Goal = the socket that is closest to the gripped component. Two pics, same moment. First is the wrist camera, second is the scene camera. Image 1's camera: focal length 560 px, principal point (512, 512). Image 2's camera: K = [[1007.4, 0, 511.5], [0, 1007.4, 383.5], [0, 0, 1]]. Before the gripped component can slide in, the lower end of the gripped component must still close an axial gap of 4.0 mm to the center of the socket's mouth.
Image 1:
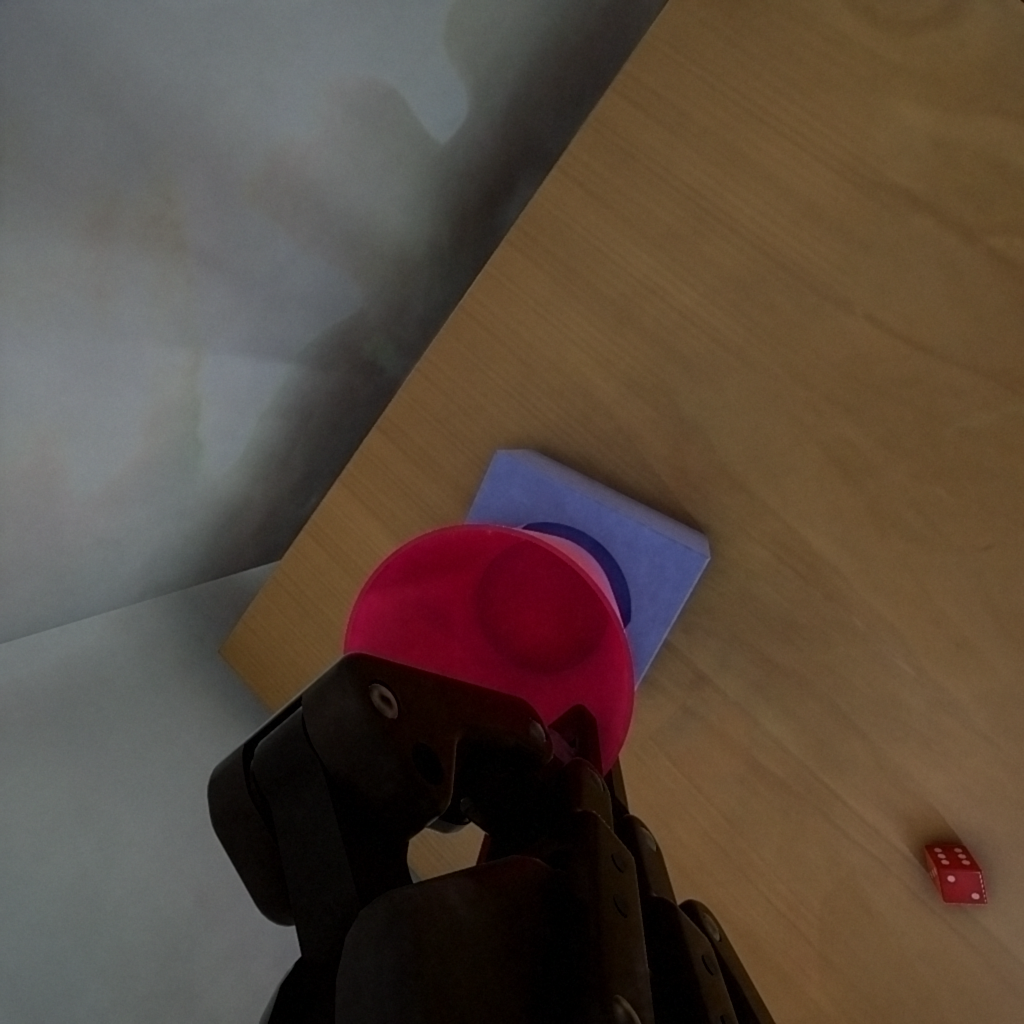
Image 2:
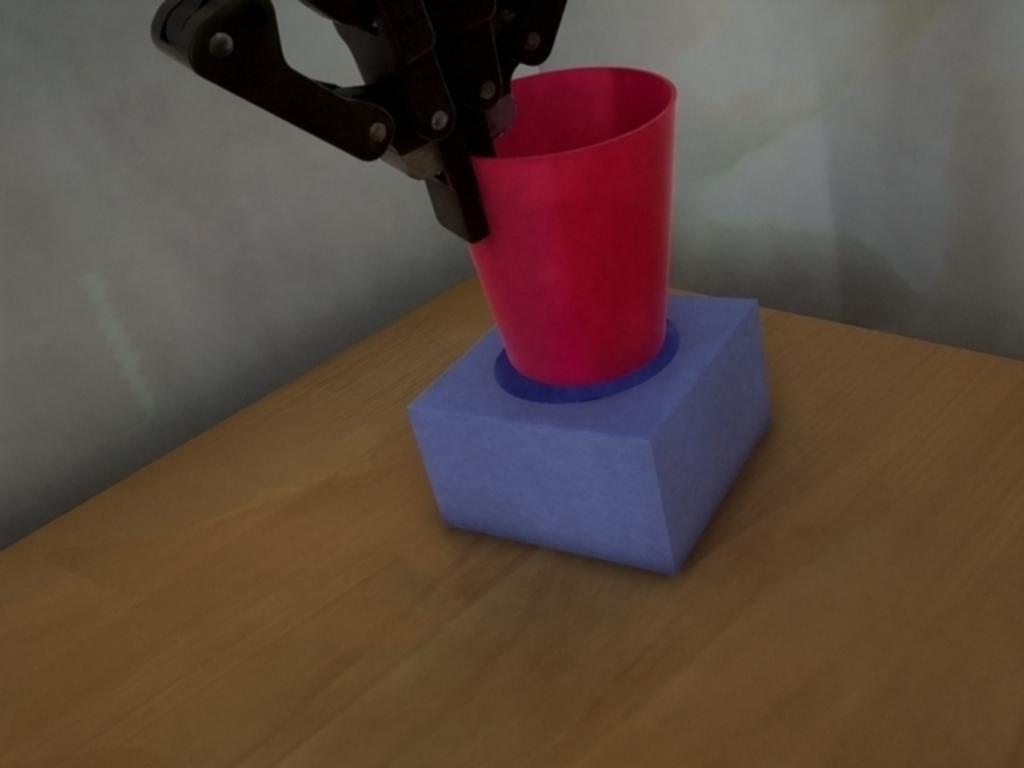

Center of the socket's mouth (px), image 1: (547, 604)
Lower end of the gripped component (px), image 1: (542, 604)
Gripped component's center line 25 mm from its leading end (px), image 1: (528, 619)
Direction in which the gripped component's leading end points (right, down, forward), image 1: [0.25, -0.05, 0.97]
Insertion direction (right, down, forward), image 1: [0.31, -0.11, 0.94]
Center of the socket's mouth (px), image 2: (585, 351)
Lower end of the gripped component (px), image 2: (585, 340)
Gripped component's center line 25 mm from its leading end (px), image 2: (576, 278)
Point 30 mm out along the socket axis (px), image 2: (569, 276)
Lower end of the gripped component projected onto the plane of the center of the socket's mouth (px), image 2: (587, 350)
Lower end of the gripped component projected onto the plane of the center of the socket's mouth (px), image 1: (545, 601)
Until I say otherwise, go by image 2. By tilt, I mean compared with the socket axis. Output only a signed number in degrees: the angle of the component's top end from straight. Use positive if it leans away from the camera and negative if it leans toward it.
-4
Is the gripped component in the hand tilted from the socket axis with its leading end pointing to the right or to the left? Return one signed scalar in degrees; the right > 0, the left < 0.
-3
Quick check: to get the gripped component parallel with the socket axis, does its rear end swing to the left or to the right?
Left
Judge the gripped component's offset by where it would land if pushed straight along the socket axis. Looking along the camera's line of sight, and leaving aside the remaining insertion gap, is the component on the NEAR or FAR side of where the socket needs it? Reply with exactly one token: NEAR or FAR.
FAR
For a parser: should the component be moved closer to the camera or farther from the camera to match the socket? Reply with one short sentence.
It should be moved closer to the camera.
